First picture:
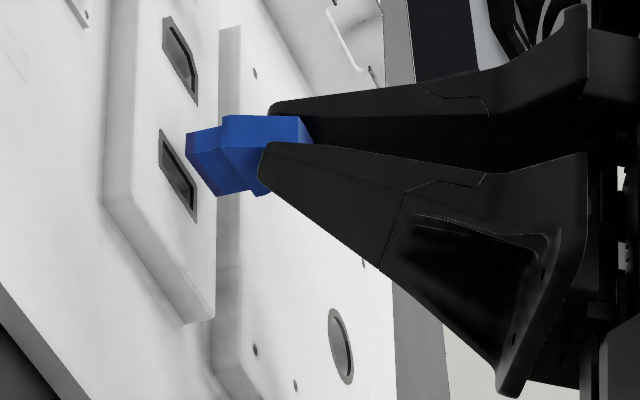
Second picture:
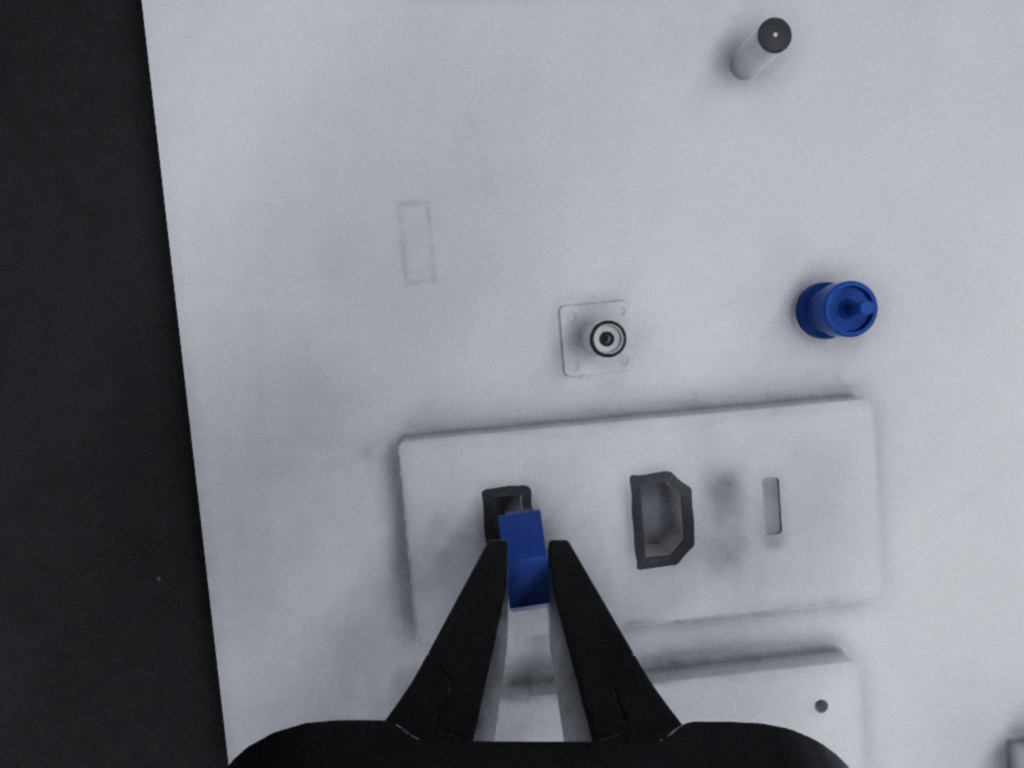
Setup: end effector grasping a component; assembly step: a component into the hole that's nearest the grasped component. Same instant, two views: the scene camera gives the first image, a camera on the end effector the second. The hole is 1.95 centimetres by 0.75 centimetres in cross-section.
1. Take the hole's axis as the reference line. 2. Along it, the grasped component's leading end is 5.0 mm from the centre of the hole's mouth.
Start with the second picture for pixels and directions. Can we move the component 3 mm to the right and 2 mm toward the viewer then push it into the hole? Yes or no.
No. That move goes the wrong way. Tilt the component's back end 3° to the right, pivoting on its leading end. Turn it 4° clockwise, as seen from its back end. Move the component 3 mm to the left and 2 mm toward the viewer. Then slide it straight in.
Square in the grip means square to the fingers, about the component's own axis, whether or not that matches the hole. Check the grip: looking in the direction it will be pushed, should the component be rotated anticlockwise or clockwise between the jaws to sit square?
It should be rotated clockwise between the jaws.
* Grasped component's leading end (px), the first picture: (200, 165)
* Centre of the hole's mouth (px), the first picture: (178, 175)
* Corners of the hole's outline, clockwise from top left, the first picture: (162, 138), (193, 187), (193, 212), (161, 163)
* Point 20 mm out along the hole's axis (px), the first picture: (257, 156)
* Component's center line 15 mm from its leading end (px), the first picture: (259, 152)
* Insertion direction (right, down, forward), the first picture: [-0.94, 0.22, 0.26]
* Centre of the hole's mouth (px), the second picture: (510, 535)
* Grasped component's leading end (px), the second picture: (525, 548)
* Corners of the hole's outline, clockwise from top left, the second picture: (491, 497), (522, 494), (528, 573), (497, 576)
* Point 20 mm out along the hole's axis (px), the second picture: (515, 559)
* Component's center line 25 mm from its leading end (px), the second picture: (527, 579)
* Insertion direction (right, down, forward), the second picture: [-0.06, -0.06, 1.00]
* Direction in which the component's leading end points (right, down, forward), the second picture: [0.00, -0.04, 1.00]
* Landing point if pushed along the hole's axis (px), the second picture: (523, 542)
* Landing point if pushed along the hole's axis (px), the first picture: (181, 170)
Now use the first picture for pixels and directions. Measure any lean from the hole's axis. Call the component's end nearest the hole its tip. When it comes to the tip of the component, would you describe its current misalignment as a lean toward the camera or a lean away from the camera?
Away
